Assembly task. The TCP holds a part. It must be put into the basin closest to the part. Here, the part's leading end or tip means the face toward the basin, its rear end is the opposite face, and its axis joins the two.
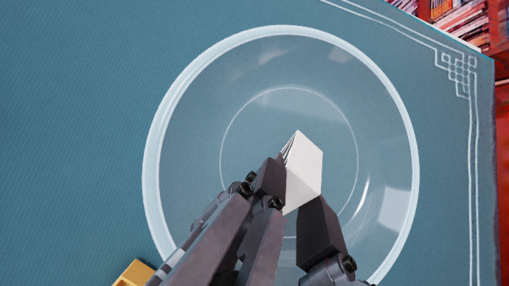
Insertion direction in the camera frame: [-0.30, 0.12, 0.94]
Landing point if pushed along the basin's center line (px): (285, 172)
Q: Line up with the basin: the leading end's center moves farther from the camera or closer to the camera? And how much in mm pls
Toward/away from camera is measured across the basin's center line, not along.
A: Farther, 21.7 mm
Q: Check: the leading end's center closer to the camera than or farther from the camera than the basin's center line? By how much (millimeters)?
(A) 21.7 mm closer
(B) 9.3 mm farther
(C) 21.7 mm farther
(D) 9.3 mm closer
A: A
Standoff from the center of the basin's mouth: 3.0 mm
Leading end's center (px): (286, 172)
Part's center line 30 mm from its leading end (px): (303, 180)
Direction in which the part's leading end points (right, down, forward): [-0.30, 0.10, 0.95]
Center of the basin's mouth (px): (314, 160)
